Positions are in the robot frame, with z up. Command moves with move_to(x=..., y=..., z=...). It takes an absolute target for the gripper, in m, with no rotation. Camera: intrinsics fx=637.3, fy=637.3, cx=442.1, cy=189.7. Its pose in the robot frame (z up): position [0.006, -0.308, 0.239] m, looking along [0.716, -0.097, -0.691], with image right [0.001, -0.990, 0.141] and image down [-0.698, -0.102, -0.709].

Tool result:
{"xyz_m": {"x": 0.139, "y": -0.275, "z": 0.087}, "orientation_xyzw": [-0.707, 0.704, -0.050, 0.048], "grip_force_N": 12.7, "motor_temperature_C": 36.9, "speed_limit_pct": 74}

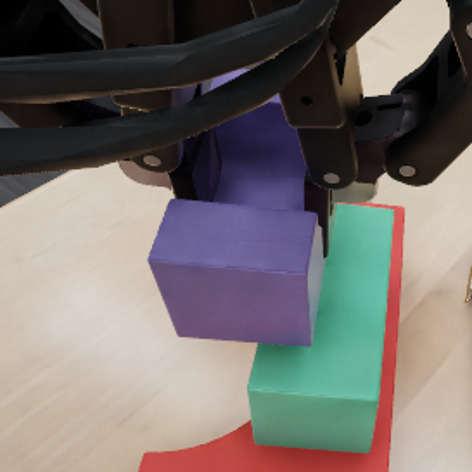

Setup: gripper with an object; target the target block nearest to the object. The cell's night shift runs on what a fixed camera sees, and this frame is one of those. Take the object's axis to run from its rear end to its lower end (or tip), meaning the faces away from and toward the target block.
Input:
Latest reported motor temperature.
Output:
36.9 C
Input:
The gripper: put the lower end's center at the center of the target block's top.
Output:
move_to(x=0.128, y=-0.296, z=0.078)
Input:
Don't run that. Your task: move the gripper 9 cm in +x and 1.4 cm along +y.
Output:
move_to(x=0.229, y=-0.261, z=0.087)
